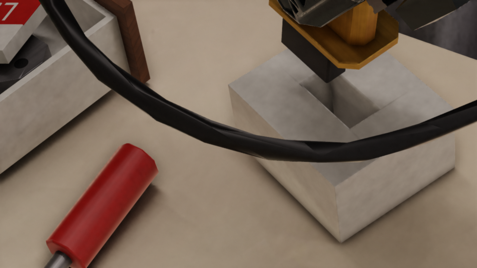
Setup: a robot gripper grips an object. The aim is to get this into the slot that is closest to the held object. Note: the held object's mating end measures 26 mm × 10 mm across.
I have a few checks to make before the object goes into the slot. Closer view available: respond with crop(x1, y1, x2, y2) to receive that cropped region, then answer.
crop(210, 0, 440, 230)
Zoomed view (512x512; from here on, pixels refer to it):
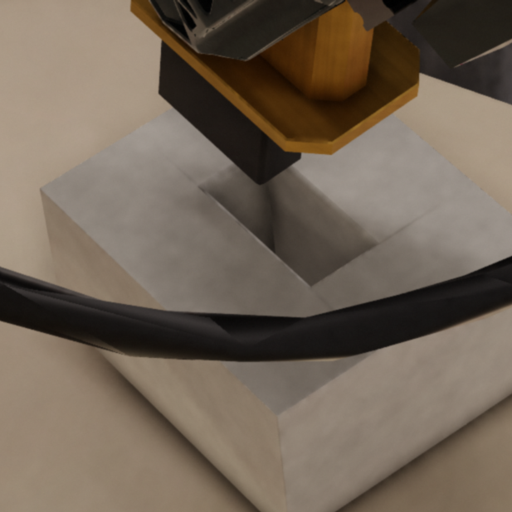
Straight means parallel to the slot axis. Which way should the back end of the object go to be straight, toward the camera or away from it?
Away from the camera, by 6°.
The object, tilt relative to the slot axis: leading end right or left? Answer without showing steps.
Left
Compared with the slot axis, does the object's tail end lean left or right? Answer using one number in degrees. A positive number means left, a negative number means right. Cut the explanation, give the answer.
-7
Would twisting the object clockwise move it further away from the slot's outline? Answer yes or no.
No
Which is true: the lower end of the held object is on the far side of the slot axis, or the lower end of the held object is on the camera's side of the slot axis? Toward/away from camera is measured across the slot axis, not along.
Far side
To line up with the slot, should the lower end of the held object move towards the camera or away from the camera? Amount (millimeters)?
Towards, 3.9 mm
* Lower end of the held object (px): (229, 126)
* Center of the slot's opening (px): (286, 214)
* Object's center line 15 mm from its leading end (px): (234, 68)
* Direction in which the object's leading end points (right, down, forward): [-0.01, 0.58, 0.82]
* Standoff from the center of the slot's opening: 18.7 mm
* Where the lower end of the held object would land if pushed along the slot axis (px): (237, 202)
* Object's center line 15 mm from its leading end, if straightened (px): (221, 62)
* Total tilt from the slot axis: 9°
